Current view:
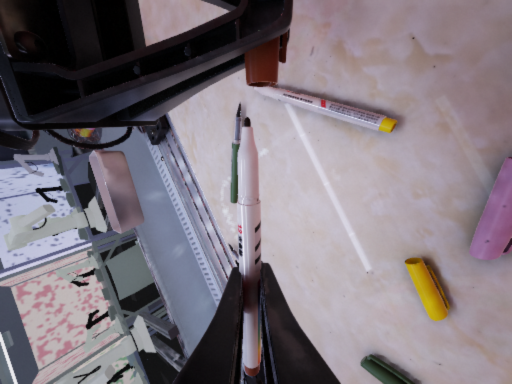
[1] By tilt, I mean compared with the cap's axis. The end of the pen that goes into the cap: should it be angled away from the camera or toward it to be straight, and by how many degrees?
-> Toward the camera, 2°
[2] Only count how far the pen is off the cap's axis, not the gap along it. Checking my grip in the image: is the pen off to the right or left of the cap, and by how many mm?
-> Left, 6 mm
